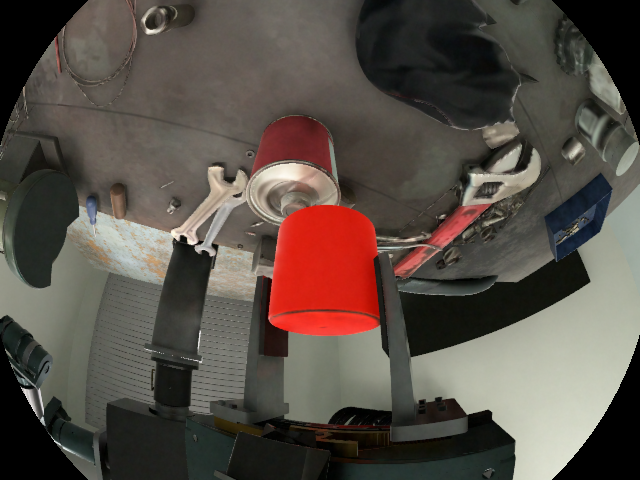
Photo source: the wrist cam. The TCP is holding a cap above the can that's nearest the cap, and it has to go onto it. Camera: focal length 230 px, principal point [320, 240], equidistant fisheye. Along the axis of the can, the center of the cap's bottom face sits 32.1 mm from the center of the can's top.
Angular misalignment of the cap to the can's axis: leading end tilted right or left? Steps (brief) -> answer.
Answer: Leading end at [326, 238]
50 mm back along its center line: [326, 323]
If it were straight, that would be at [331, 323]
The difference has a component of 5.8 px left
At about 2.08 px/mm, that's 5.8 / 2.08 = 2.8 mm
Its tail end leans asin(2.8 / 50) = 3° that way, so its leading end points right
So: right
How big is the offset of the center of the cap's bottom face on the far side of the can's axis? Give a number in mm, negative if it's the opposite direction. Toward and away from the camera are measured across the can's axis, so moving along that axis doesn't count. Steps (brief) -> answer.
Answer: Leading end at [326, 238], can at [296, 212]
Gap along the axis ≈ 32.1 mm
Pushed straight on, it lands at [324, 198]
Its miss has a component of 13.4 px towards the camera
Scale that way ≈ 0.98 px/mm
Offset = 13.4 / 0.98 = 13.7 mm
So: -13.7
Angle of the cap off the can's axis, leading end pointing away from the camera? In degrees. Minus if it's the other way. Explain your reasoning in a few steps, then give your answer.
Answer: If it were straight, the cap would be seen about 56° from end-on
It's seen about 55° from end-on
Its tail end leans 56 - 55 = 1° towards the camera, so its leading end points away from the camera
So: 1
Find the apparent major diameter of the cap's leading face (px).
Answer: 96 px
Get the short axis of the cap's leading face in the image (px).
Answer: 57 px
